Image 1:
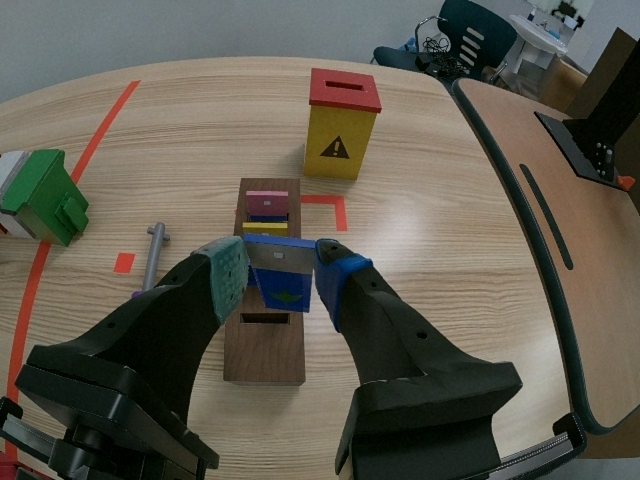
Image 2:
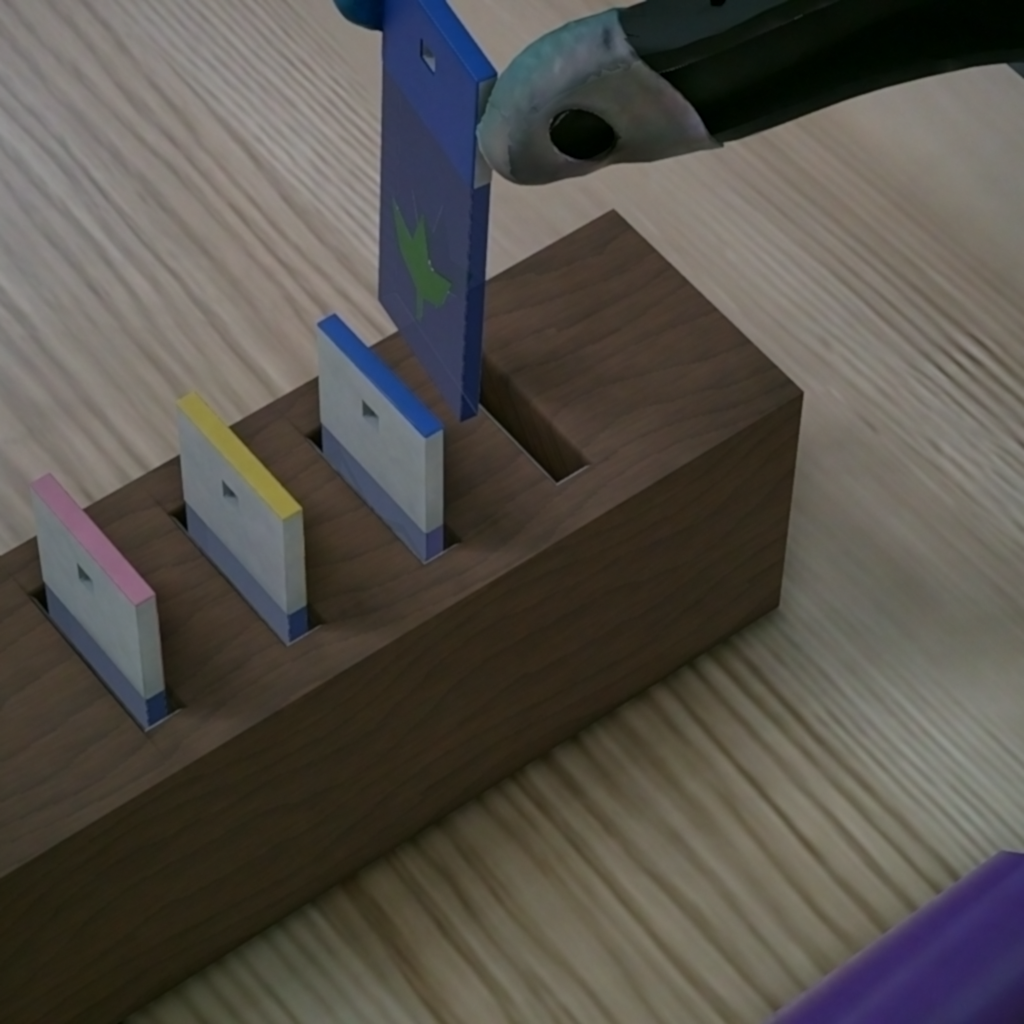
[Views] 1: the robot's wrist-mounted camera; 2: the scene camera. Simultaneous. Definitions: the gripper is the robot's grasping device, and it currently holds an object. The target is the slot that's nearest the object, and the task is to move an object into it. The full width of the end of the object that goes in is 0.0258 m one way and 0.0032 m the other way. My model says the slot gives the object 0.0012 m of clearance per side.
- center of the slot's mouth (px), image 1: (264, 318)
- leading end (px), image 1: (287, 308)
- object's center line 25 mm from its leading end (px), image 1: (285, 292)
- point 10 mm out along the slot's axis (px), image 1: (263, 313)
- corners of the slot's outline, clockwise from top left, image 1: (240, 313), (288, 313), (289, 324), (239, 323)
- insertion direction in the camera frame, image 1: [-0.12, 0.51, 0.85]
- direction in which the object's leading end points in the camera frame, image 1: [-0.06, 0.52, 0.85]
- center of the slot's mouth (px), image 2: (513, 411)
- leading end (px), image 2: (427, 357)
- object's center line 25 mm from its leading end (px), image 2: (431, 251)
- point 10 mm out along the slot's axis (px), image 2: (514, 367)
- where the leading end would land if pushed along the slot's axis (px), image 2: (427, 371)
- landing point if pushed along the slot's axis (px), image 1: (287, 309)
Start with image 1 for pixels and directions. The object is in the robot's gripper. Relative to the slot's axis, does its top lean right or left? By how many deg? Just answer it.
3° left
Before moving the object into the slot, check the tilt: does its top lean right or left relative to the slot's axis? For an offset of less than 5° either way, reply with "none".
none
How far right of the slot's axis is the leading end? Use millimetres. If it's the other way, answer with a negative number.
+14.0
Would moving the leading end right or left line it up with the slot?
left
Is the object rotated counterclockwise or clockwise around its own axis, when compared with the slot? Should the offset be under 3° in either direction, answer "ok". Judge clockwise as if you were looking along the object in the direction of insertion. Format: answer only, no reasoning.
clockwise
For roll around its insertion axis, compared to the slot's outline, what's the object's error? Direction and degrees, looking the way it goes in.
Clockwise 8°
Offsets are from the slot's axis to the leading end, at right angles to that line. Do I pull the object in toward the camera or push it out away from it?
Pull it in toward the camera, 4.6 mm.
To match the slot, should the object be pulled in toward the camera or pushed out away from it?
Pulled in
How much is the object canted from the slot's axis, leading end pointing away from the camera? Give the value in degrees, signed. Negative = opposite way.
-1
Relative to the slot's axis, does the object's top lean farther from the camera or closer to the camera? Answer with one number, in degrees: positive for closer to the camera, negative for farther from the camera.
-1
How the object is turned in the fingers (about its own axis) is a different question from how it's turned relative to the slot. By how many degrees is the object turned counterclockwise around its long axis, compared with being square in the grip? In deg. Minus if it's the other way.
-7
